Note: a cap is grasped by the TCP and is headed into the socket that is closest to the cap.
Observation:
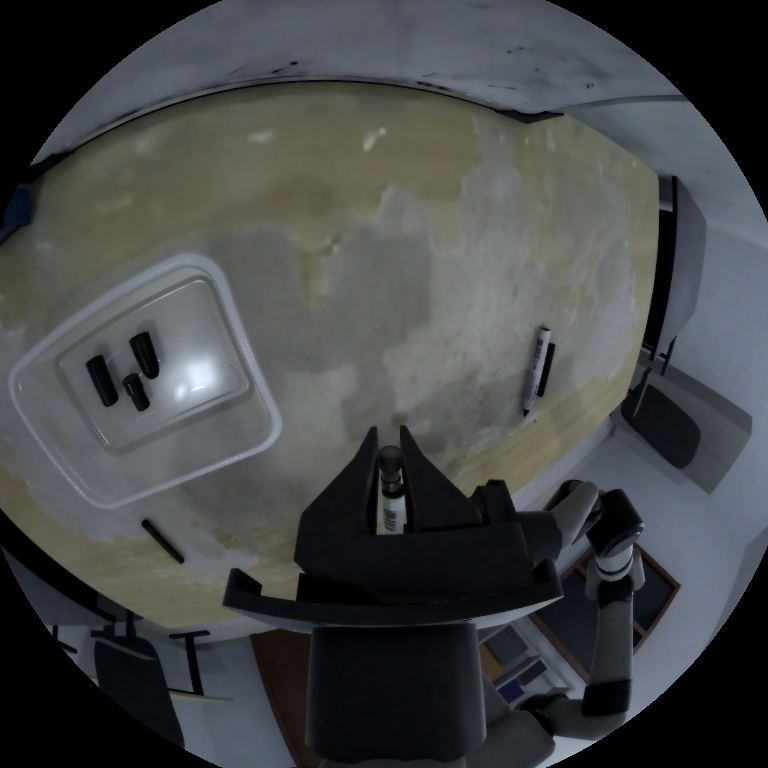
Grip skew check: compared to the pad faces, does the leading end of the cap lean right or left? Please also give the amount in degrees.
Left, 1°
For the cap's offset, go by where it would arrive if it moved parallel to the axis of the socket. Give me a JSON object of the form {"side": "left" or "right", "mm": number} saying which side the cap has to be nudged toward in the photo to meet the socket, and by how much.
{"side": "right", "mm": 1.5}
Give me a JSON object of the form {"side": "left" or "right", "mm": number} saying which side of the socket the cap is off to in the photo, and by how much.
{"side": "left", "mm": 1.5}
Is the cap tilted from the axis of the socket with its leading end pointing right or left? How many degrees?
Right, 1°
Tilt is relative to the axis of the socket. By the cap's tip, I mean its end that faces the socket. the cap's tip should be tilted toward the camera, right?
no
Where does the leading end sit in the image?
(391, 485)
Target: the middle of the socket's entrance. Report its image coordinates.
(393, 489)
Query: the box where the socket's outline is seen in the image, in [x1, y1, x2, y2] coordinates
[383, 482, 403, 497]
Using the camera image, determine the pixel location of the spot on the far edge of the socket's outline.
(393, 482)
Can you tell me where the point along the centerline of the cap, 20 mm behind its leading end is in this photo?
(390, 457)
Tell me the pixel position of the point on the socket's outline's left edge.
(383, 489)
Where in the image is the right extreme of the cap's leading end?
(400, 485)
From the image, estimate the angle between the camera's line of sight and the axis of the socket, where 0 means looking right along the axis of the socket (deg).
39°
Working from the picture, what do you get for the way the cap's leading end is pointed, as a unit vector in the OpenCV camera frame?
[0.03, 0.93, 0.36]
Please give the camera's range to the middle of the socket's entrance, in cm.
17.5 cm
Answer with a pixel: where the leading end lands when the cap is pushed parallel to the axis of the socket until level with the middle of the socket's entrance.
(391, 490)
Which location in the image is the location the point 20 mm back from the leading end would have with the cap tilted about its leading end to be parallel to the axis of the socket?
(390, 461)
